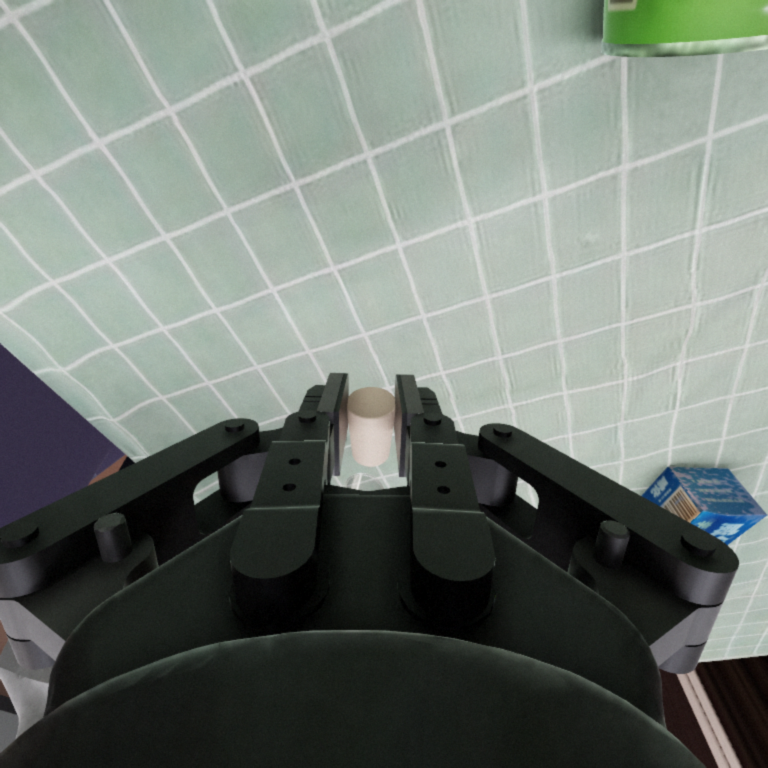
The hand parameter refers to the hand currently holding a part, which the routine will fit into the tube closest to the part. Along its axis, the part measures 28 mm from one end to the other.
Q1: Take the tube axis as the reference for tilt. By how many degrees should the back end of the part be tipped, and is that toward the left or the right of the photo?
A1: 12°, toward the right.
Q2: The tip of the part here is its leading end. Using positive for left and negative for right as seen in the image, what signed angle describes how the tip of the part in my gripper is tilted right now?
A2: -12°
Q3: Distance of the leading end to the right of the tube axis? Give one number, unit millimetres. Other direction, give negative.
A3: -2.2
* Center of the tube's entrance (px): [364, 490]
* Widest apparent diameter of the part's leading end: 38 px
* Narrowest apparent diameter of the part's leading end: 28 px
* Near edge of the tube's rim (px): [359, 506]
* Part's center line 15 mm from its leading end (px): [371, 426]
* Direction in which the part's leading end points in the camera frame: [-0.03, 0.79, 0.61]
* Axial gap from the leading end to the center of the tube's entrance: 25.9 mm
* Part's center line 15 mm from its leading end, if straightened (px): [378, 428]
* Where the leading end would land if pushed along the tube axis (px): [359, 489]
